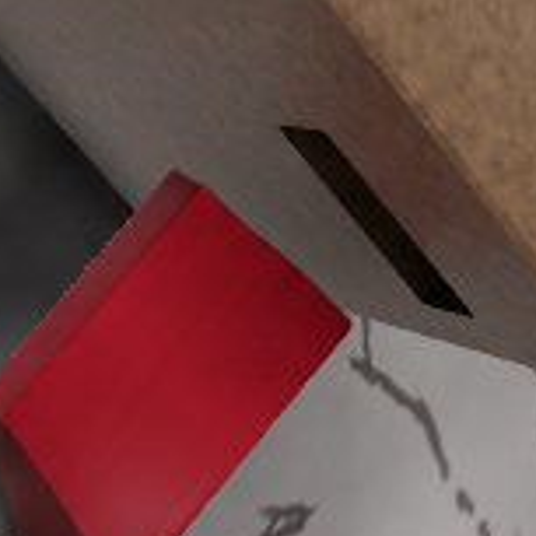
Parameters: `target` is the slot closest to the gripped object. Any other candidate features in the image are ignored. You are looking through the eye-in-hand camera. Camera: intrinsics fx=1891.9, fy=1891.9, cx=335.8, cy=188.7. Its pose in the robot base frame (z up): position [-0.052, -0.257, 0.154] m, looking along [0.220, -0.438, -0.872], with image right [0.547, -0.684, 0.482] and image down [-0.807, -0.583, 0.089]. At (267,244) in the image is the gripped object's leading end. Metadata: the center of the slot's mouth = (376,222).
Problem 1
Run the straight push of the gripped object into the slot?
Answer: Not yet. Swing the gripped object's back end 3° left and 10° to the near side, pivoting on its leading end. Turn it 4° counterclockwise, as seen from its back end. Move the gripped object 5 mm right and 5 mm to the near side. Then push it straight in.
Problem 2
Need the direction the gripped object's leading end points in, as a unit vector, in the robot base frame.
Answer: [0.99, -0.04, 0.13]
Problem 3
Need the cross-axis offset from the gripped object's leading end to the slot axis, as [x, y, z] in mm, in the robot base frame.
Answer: [-0.5, -2.8, 6.5]
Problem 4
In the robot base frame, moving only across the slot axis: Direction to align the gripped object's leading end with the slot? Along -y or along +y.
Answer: -y
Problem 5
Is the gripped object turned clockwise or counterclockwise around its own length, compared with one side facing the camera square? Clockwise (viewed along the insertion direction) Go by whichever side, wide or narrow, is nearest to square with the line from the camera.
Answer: Clockwise
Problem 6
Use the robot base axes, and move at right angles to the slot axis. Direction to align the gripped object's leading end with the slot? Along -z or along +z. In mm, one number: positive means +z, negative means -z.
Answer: 6
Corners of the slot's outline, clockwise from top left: (275,124), (324,130), (476,319), (423,304)
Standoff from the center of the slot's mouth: 6 mm
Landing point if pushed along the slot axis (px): (318,190)
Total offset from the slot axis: 7 mm
